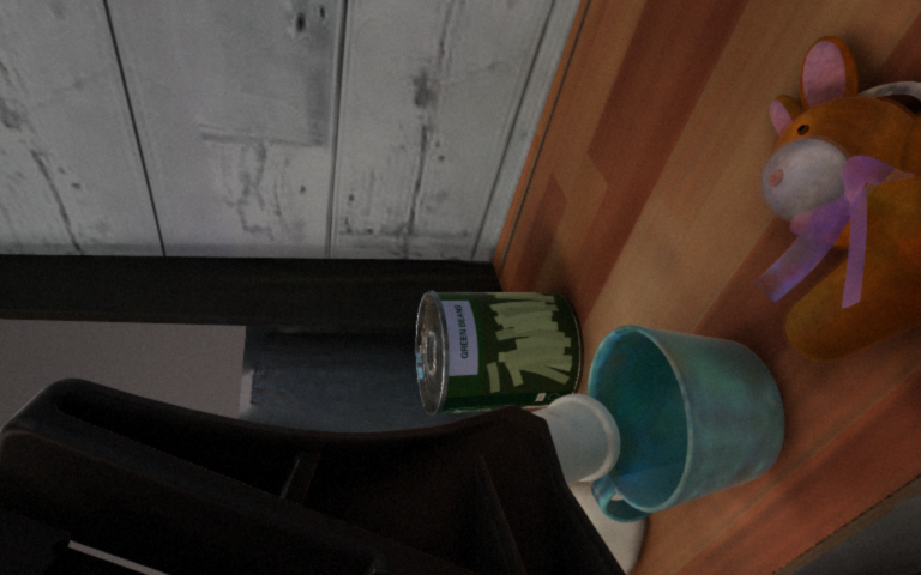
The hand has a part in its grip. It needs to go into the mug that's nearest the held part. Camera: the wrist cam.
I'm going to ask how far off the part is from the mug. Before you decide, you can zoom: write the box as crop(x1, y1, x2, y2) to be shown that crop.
crop(400, 195, 780, 575)
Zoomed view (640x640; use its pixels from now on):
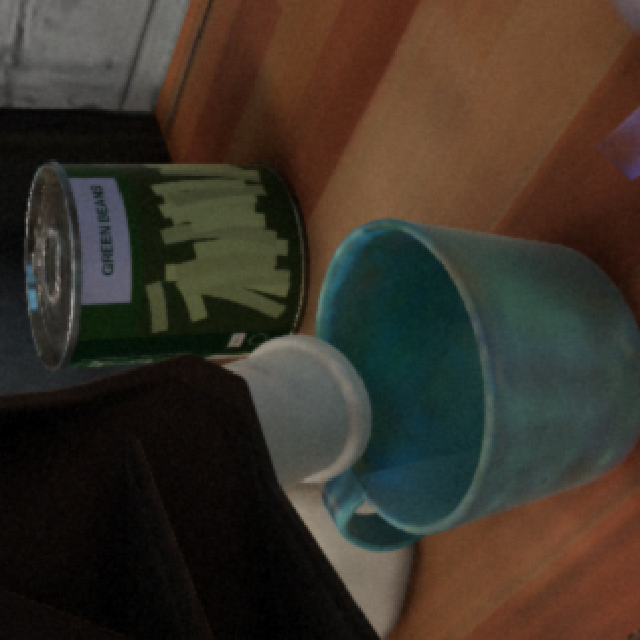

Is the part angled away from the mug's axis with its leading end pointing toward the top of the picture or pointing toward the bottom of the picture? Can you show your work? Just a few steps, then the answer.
Leading end at (307, 405)
10 mm back along its center line: (281, 415)
If it were straight, that would be at (263, 408)
The difference has a component of 7.7 px toward the bottom of the picture
At about 5.13 px/mm, that's 7.7 / 5.13 = 1.5 mm
Its back end leans asin(1.5 / 10) = 9° that way, so its leading end points toward the top of the picture
Final answer: up

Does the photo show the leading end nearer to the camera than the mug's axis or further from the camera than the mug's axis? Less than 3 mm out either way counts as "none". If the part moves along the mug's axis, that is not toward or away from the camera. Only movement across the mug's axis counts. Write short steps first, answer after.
Leading end at (307, 405), mug at (388, 371)
Gap along the axis ≈ 7.9 mm
Pushed straight in, it lands at (341, 402)
Its miss has a component of 51.0 px further from the camera
Scale that way ≈ 2.6 px/mm
Offset = 51.0 / 2.6 = 19.6 mm
Final answer: further

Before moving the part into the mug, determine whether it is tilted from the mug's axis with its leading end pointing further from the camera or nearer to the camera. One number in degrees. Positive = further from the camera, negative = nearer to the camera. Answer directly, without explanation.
30

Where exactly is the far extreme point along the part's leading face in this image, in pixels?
(250, 415)

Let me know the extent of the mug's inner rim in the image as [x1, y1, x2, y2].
[317, 227, 483, 524]

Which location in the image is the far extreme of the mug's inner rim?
(319, 378)
